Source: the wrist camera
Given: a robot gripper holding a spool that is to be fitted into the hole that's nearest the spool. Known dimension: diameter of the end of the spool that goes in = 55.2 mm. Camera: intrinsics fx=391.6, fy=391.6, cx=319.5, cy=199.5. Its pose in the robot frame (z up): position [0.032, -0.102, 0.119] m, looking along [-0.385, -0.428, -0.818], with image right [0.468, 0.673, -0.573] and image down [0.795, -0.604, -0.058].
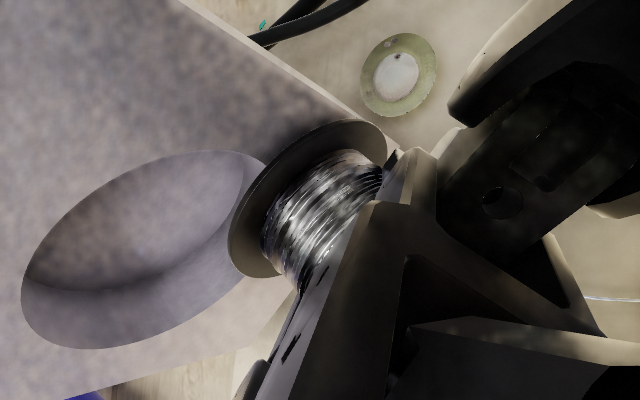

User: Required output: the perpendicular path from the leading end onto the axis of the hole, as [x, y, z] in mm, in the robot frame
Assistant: [5.0, -18.4, 34.6]
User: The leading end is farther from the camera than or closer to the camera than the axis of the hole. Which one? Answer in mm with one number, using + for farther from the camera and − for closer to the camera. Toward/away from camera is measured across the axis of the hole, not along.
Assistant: 19.0
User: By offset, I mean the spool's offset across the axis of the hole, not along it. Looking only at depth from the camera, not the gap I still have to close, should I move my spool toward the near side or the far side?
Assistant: Toward the near side.
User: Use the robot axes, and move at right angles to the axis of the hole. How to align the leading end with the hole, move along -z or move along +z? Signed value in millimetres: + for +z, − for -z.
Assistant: 34.6
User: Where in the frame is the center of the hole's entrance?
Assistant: [177, 257]
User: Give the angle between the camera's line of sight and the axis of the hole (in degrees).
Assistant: 54.6
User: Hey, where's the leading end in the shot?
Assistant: [312, 203]
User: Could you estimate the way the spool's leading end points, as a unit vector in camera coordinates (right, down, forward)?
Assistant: [-0.62, -0.61, 0.48]
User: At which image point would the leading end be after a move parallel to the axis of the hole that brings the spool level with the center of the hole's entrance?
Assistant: [310, 200]
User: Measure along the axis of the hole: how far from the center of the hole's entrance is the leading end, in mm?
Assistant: 1.3 mm
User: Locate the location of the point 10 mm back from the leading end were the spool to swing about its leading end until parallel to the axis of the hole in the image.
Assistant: [335, 225]
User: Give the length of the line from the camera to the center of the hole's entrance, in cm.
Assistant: 9.6 cm
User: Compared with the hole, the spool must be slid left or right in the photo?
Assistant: Left
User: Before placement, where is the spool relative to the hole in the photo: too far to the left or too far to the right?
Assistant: It's too far to the right.
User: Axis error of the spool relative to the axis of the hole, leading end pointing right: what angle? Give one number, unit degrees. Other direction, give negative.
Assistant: 0.4
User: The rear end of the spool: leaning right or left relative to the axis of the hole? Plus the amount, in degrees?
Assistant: 0.4° left
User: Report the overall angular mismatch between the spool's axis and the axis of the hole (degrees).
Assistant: 0.4
